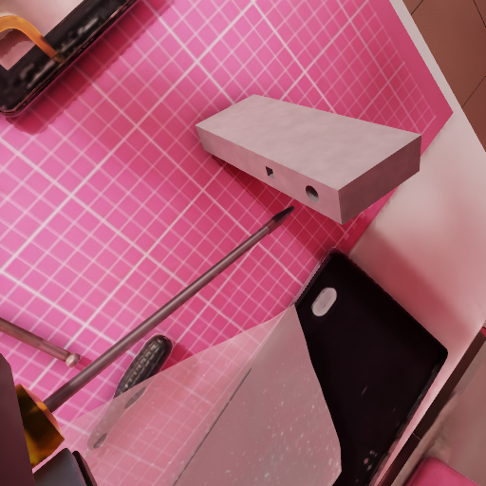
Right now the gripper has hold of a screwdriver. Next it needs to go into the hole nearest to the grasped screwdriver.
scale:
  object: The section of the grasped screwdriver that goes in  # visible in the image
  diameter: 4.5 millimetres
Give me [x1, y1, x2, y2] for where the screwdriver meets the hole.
[220, 150, 330, 260]
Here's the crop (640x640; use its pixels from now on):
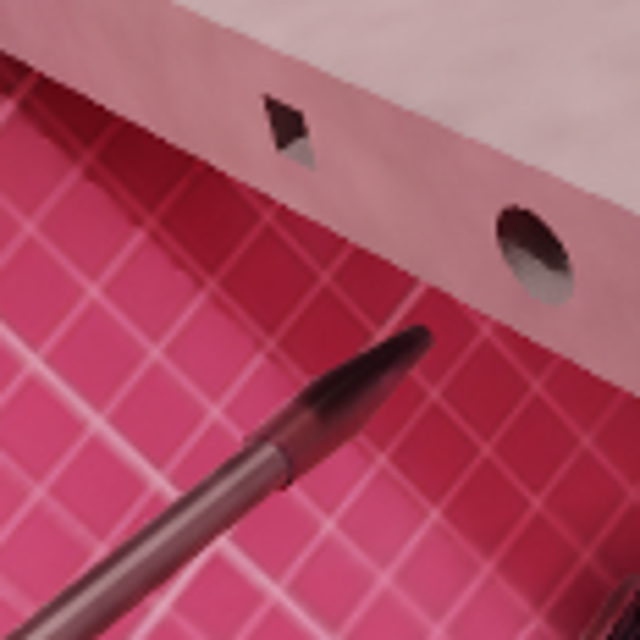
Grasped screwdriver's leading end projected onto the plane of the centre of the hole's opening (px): (536, 261)
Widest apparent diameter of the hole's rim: 114 px
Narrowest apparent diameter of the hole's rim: 57 px
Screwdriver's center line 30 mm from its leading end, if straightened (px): (38, 587)
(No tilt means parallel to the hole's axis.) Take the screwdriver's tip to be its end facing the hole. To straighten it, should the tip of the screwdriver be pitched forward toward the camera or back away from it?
The tip should be pitched forward toward the camera.
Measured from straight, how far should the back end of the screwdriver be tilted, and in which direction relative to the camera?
20°, away from the camera
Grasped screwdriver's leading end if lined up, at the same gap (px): (419, 331)
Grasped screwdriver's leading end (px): (421, 336)
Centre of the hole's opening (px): (534, 256)
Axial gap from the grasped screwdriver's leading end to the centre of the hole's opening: 0.98 cm
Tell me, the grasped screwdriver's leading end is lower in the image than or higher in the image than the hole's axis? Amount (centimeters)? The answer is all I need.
Lower, 0.03 cm
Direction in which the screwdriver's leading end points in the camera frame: [0.63, -0.51, 0.58]
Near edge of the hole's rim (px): (559, 240)
